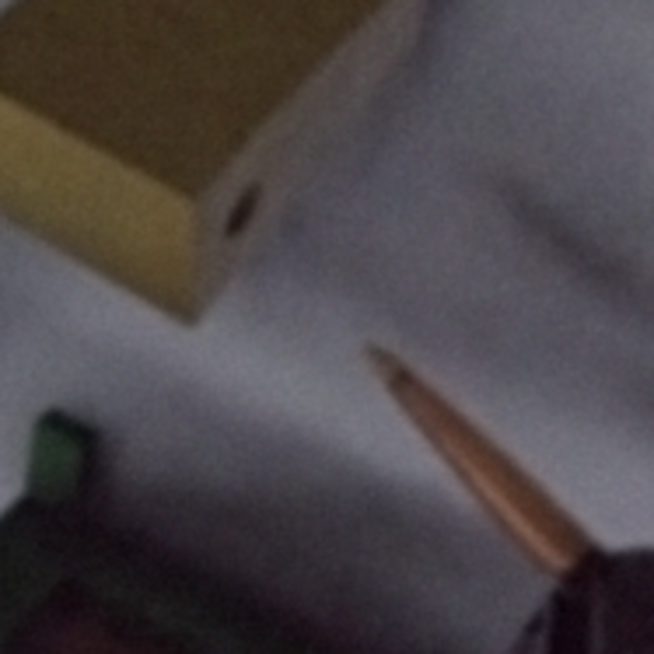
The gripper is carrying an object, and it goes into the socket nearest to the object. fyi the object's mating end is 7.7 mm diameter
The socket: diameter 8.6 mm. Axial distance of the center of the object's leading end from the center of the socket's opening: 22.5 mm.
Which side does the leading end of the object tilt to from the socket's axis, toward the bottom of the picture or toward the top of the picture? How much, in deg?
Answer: up, 16°
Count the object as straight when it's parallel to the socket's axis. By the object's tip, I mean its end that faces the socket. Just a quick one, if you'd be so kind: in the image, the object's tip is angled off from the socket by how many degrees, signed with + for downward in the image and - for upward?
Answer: -16°
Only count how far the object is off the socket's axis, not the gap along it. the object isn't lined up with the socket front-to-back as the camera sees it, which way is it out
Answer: back, away from the camera
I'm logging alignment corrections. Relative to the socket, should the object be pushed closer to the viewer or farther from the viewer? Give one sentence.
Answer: It should be pushed closer to the viewer.
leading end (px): (365, 344)
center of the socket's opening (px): (243, 210)
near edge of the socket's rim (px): (235, 205)
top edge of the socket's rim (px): (260, 182)
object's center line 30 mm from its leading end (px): (518, 501)
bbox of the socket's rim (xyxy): [225, 181, 261, 239]
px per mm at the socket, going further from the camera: 2.2
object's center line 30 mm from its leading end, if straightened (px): (555, 451)
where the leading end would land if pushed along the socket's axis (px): (228, 267)
